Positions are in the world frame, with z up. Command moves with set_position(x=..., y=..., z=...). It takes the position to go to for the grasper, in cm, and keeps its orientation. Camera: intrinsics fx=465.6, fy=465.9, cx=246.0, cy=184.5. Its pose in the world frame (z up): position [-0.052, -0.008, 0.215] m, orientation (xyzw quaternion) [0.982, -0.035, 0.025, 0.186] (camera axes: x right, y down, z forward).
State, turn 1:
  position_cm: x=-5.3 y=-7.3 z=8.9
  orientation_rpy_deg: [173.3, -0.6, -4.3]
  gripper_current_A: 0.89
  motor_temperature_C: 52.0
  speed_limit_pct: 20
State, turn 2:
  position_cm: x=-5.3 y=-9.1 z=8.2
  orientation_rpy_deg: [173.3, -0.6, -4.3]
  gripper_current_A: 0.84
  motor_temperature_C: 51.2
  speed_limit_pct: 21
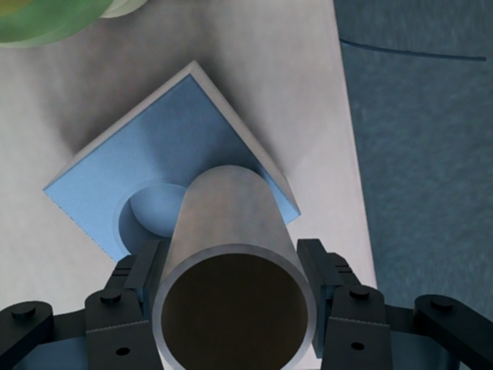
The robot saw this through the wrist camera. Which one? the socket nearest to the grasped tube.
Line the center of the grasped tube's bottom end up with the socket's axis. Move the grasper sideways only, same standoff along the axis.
set_position(x=-8.4, y=-9.9, z=8.2)

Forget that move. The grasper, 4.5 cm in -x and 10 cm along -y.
set_position(x=-9.8, y=-19.1, z=8.2)
